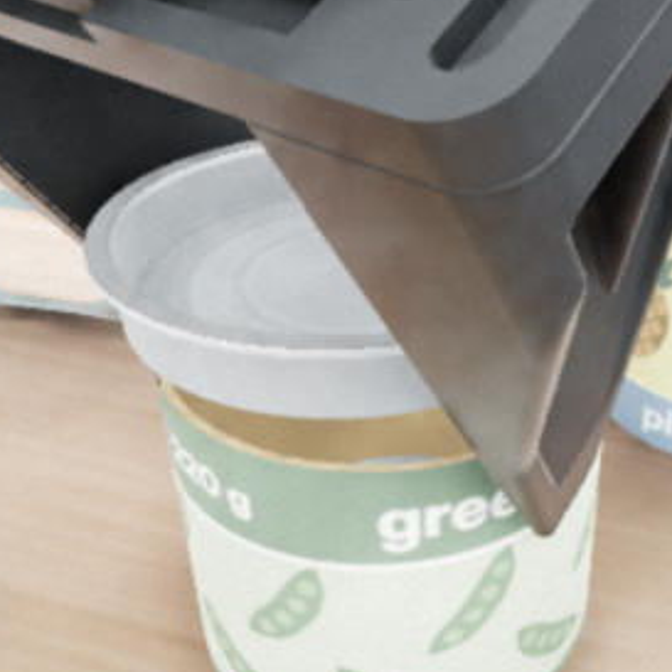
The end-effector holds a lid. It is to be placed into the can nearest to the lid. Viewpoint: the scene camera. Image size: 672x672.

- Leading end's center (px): (362, 287)
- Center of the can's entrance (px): (392, 327)
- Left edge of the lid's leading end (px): (128, 297)
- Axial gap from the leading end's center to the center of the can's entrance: 8.4 mm
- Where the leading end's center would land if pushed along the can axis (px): (364, 340)

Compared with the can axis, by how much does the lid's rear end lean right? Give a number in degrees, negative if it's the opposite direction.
0

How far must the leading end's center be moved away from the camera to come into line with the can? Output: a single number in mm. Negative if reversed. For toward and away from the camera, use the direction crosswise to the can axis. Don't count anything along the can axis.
+3.3

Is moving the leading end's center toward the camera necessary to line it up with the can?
No

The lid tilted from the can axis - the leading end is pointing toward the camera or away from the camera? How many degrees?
0°

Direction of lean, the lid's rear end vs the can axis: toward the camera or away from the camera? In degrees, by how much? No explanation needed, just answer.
0°
